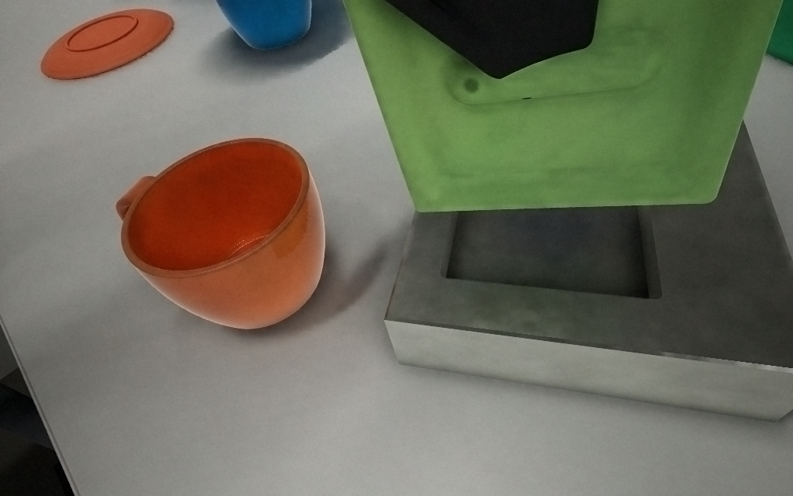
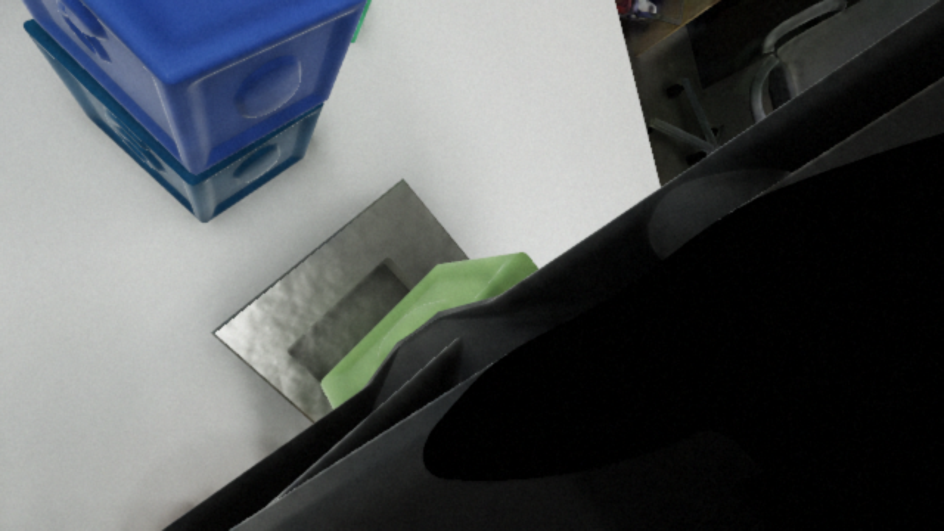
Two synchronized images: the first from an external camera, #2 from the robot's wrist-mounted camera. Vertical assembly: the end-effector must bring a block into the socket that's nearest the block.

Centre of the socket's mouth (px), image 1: [547, 211]
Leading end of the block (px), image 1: [550, 124]
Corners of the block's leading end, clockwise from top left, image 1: [449, 72], [673, 42], [715, 207], [412, 216]
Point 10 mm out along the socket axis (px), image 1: [550, 186]
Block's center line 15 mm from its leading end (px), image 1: [548, 63]
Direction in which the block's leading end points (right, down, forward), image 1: [0.27, 0.62, 0.74]
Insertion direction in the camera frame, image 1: [0.16, 0.63, 0.76]
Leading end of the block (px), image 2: [435, 370]
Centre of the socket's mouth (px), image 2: [387, 345]
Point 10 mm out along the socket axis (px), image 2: [395, 346]
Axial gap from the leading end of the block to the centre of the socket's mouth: 37.4 mm
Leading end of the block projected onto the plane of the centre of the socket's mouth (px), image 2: [397, 363]
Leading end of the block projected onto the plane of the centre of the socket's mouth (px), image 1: [538, 232]
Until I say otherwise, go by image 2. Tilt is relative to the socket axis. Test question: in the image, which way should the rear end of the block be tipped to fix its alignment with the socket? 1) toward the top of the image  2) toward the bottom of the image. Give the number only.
1
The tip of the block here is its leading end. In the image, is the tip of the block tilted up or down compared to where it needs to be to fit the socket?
up
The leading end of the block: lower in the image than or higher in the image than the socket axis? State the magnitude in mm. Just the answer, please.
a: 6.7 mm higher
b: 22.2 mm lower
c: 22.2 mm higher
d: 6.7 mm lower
d
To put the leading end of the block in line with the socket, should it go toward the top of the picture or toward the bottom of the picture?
Up
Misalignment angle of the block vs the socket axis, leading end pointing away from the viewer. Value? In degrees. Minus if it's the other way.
3
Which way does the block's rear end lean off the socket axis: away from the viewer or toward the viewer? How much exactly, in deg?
Toward, 3 degrees
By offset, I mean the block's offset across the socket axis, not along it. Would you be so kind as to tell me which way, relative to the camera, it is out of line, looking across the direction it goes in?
Away from the camera
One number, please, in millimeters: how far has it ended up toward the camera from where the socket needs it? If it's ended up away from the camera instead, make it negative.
-6.1 mm
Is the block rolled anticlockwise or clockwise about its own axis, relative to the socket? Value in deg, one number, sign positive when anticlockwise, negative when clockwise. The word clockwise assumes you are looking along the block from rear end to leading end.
1
